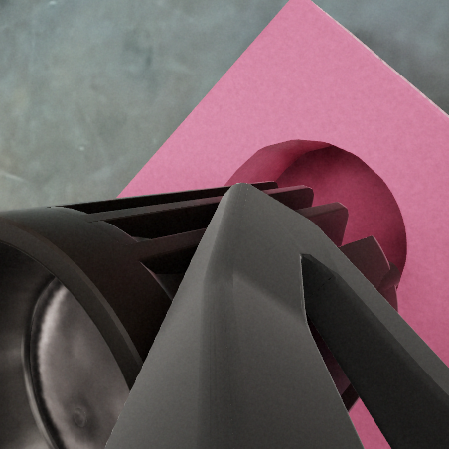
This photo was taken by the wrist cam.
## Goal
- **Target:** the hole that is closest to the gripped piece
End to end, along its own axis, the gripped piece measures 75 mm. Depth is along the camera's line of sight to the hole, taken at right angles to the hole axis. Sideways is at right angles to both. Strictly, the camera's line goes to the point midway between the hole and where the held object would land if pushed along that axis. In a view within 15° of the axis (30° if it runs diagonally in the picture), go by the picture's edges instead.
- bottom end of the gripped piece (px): (289, 287)
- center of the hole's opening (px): (300, 237)
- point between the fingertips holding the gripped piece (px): (175, 313)
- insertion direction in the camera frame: [0.55, 0.06, 0.83]
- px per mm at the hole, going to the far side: 4.0
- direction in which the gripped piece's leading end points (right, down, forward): [0.63, -0.02, 0.78]
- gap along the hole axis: 22.5 mm
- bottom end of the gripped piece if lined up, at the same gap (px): (265, 246)
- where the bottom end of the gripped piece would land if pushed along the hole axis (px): (321, 272)

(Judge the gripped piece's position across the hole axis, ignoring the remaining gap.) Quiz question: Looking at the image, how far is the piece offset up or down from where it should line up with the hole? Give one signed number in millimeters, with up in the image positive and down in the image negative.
-9.1 mm

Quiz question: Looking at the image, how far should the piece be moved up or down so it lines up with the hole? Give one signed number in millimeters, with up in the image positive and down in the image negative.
+9.1 mm

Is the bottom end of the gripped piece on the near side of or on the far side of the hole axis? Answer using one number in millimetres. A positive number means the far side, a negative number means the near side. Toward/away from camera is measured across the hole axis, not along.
-1.4

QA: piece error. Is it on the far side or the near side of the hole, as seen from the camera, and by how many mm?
Near side, 1.4 mm

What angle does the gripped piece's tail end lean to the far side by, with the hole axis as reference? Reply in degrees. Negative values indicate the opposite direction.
7

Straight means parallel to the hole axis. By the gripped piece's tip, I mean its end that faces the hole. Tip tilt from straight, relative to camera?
7° toward the camera.
